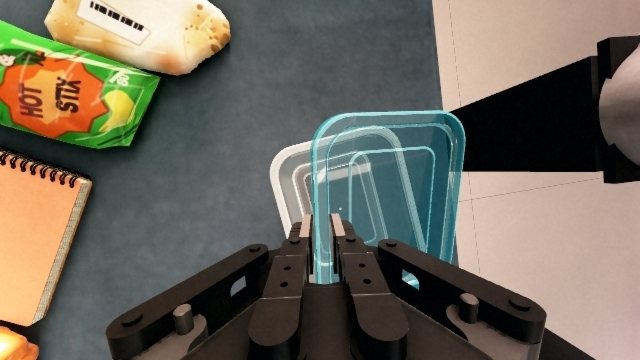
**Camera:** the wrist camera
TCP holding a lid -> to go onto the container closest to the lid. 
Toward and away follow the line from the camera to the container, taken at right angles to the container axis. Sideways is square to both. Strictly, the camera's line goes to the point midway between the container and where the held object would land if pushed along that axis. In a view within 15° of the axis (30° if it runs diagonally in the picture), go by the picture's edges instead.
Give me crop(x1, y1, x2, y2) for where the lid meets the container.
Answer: crop(180, 40, 500, 360)
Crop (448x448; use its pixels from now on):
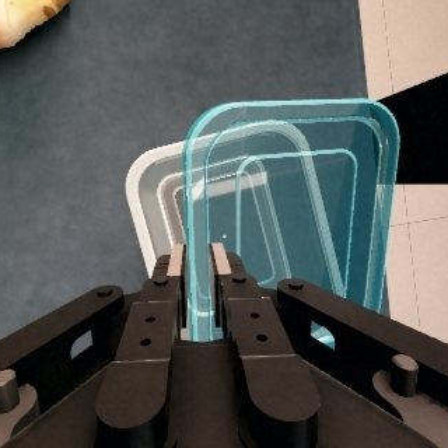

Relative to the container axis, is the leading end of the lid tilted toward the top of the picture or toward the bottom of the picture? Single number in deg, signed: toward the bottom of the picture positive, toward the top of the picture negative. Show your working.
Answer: Leading end at (290, 239)
10 mm back along its center line: (300, 246)
If it were straight, that would be at (297, 243)
The difference has a component of 1.3 px toward the bottom of the picture
At about 1.93 px/mm, that's 1.3 / 1.93 = 0.7 mm
Its rear end leans asin(0.7 / 10) = 4° that way, so its leading end points toward the top of the picture
=> -4

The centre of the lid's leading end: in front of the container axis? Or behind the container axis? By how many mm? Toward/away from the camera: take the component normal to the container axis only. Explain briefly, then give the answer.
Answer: Leading end at (290, 239), container at (240, 249)
Gap along the axis ≈ 22.9 mm
Pushed straight on, it lands at (276, 233)
Its miss has a component of 22.3 px away from the viewer
Scale that way ≈ 1.58 px/mm
Offset = 22.3 / 1.58 = 14.1 mm
=> 14.1 mm behind

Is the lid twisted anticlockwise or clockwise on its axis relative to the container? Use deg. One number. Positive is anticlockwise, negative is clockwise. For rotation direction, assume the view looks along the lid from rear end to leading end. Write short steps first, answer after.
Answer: Across its leading end, its midline runs from (286, 353) to (295, 100)
Matched to the container, that would run from (305, 346) to (270, 104)
So it's rolled about 11° clockwise
=> -11

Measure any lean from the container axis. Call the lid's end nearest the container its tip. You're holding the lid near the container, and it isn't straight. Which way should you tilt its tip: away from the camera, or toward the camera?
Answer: away
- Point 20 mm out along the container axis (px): (249, 256)
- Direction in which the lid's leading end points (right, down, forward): [-0.27, -0.23, 0.93]
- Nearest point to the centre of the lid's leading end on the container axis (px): (250, 257)
